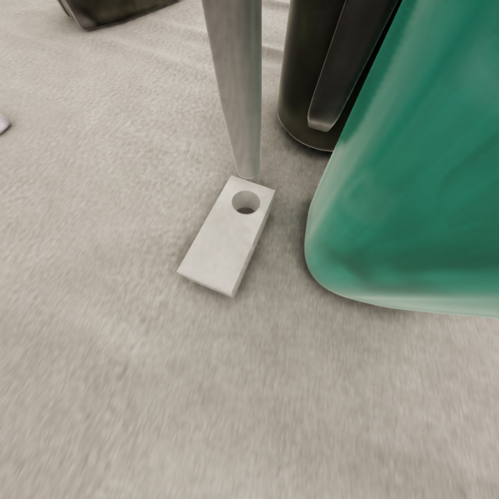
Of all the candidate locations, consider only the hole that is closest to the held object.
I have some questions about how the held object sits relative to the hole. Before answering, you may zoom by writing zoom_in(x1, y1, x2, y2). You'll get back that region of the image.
zoom_in(150, 60, 360, 270)
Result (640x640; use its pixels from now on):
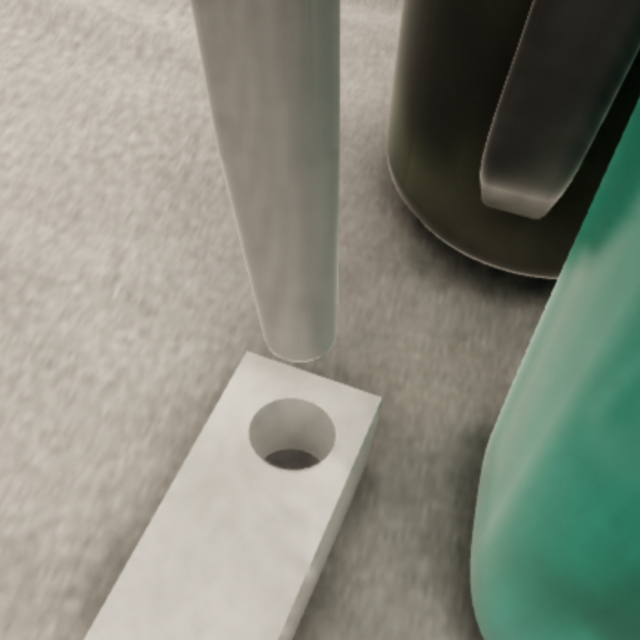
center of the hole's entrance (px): (292, 433)
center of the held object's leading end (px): (301, 345)
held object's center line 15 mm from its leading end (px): (290, 220)
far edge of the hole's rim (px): (293, 397)
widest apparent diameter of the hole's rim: 87 px
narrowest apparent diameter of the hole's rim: 72 px
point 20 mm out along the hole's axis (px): (293, 331)
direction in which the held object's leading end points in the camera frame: [0.08, 0.51, 0.86]
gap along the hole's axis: 14.6 mm
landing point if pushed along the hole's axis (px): (299, 416)
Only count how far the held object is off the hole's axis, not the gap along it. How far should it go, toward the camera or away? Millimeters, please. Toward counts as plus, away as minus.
+3.1 mm
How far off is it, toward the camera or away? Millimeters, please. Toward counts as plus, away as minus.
-3.1 mm
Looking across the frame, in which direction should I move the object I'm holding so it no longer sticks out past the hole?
To the left.
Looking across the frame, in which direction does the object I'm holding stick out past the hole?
To the right.
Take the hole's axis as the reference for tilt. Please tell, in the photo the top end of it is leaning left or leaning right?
left
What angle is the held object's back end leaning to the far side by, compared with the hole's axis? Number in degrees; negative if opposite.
10
